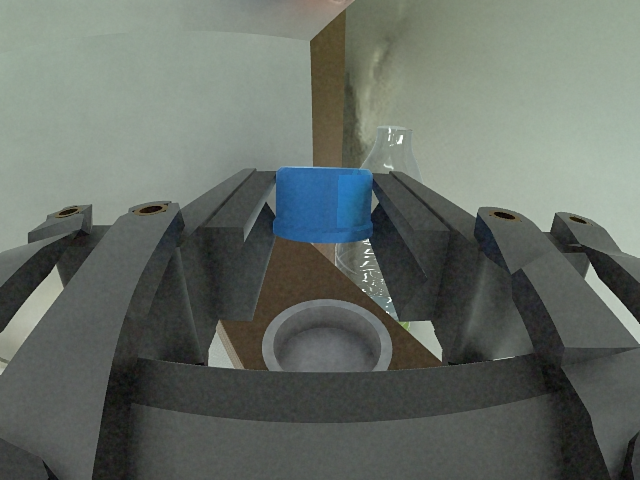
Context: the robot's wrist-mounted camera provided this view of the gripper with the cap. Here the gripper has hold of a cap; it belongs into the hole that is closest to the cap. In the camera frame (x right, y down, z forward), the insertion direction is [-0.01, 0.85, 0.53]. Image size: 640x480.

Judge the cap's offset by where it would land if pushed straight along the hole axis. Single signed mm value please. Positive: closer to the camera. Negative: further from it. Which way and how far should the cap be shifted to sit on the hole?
19.7
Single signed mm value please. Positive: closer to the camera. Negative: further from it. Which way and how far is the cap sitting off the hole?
-19.7
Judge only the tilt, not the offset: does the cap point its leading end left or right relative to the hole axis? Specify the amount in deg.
0°
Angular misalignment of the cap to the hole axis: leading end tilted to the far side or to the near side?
Near side
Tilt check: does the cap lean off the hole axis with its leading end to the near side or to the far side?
Near side
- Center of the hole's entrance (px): (327, 342)
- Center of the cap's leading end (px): (322, 231)
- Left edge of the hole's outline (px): (273, 340)
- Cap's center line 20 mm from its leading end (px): (324, 170)
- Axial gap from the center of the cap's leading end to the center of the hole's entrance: 32.9 mm
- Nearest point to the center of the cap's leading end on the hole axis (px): (330, 267)
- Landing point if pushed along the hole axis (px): (321, 303)
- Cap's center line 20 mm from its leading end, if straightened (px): (324, 173)
